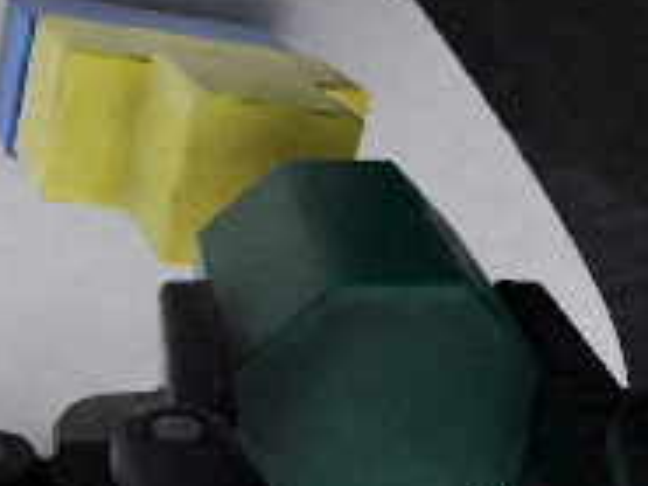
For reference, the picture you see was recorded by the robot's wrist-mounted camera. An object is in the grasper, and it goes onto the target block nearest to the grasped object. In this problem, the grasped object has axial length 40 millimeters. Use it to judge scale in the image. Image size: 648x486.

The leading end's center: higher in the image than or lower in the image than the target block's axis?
Lower

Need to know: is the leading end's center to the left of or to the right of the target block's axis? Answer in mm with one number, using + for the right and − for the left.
-3

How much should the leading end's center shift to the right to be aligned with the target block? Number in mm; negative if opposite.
3

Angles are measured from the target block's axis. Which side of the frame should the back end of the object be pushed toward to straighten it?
Right
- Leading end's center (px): (322, 282)
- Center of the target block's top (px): (263, 192)
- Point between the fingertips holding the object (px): (346, 344)
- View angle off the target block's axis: 28 degrees
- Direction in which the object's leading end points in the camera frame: [-0.02, -0.33, 0.94]
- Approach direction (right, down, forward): [-0.22, -0.31, 0.92]
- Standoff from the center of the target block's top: 32 mm
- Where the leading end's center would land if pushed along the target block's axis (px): (248, 202)
